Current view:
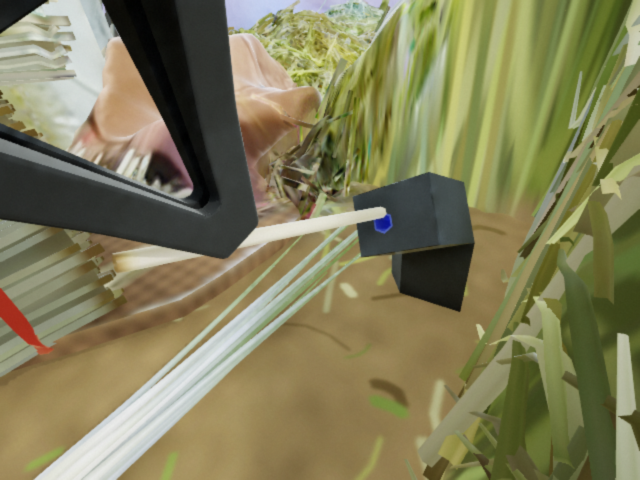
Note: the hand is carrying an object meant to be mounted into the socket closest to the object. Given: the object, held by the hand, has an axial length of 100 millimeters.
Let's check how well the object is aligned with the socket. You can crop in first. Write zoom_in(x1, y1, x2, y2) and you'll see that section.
zoom_in(320, 160, 420, 260)
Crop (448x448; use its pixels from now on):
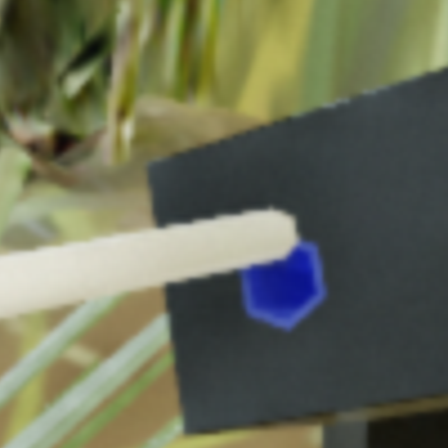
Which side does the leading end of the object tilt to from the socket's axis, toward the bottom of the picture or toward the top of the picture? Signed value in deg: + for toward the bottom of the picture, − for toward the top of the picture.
-9
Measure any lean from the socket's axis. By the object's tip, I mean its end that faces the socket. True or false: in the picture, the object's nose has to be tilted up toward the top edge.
False
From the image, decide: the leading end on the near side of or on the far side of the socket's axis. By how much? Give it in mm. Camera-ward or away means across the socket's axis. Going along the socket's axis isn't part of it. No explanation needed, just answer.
near side, 1.4 mm
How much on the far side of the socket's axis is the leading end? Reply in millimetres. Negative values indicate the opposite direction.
-1.4
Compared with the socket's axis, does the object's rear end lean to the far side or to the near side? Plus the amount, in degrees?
far side, 3°
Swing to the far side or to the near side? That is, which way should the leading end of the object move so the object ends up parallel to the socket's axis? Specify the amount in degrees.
far side, 3°
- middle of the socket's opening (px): [281, 280]
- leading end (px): [277, 233]
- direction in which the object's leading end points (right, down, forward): [0.73, -0.17, 0.66]
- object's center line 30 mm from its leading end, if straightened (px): [71, 217]
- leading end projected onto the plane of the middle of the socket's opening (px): [296, 235]
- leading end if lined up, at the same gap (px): [262, 280]
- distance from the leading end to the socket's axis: 4.7 mm
